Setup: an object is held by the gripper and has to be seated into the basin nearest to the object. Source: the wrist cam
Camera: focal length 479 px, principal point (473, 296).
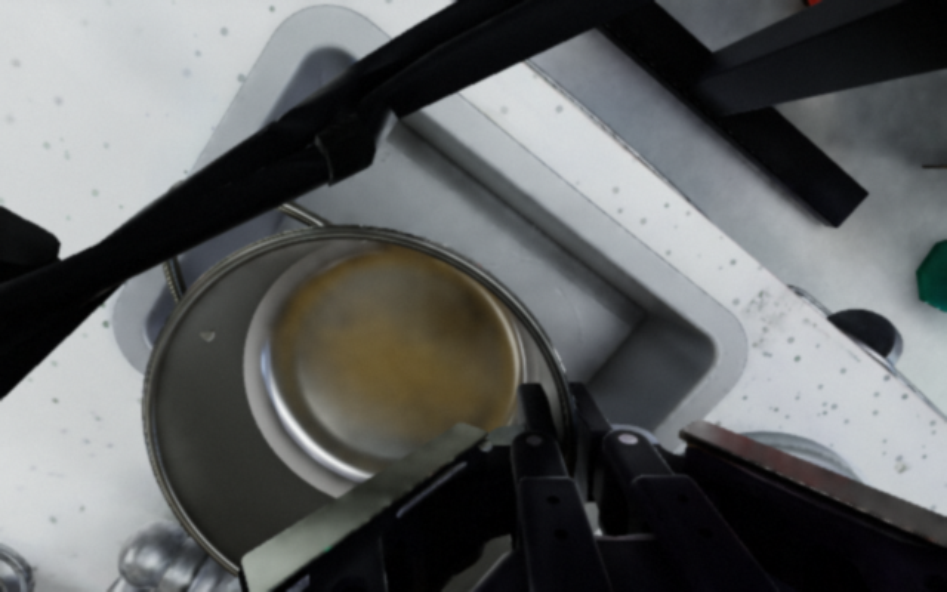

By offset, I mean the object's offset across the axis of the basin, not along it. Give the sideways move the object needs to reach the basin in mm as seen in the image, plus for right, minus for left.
+13.2 mm

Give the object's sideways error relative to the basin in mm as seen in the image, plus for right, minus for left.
-13.2 mm

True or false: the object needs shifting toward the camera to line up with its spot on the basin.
True

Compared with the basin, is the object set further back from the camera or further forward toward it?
Further back

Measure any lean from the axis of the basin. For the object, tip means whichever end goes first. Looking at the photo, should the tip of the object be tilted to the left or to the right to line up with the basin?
To the left.

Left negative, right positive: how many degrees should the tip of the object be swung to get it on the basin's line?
-4°

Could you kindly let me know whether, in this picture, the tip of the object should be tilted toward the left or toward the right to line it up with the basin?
The tip should be tilted toward the left.
